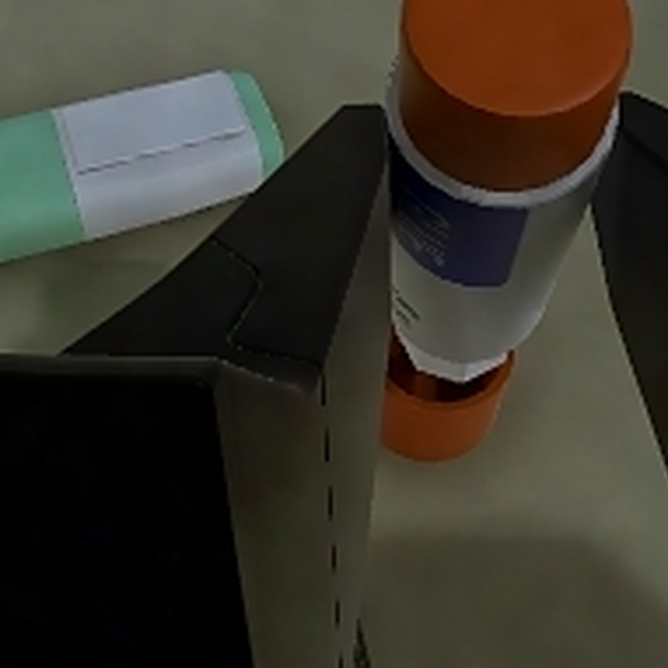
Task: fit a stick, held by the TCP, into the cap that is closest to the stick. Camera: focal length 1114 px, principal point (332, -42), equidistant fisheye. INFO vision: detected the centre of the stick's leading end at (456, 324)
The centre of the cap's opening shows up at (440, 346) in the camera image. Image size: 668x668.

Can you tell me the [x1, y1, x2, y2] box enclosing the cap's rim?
[376, 293, 504, 403]

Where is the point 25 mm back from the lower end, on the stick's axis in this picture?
(470, 261)

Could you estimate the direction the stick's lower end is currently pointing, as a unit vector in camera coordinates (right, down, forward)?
[0.04, 0.59, 0.80]

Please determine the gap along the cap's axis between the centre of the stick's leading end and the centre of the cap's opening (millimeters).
6.4

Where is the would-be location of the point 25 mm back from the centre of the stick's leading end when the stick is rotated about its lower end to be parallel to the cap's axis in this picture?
(481, 220)

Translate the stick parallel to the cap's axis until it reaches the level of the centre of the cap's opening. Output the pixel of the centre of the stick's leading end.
(451, 347)

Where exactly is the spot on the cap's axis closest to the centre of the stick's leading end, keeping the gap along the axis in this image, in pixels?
(445, 324)

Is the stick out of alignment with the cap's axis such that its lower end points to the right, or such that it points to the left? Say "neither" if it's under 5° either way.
neither

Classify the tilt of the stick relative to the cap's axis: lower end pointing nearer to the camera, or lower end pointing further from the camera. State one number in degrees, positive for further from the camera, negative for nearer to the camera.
13.4
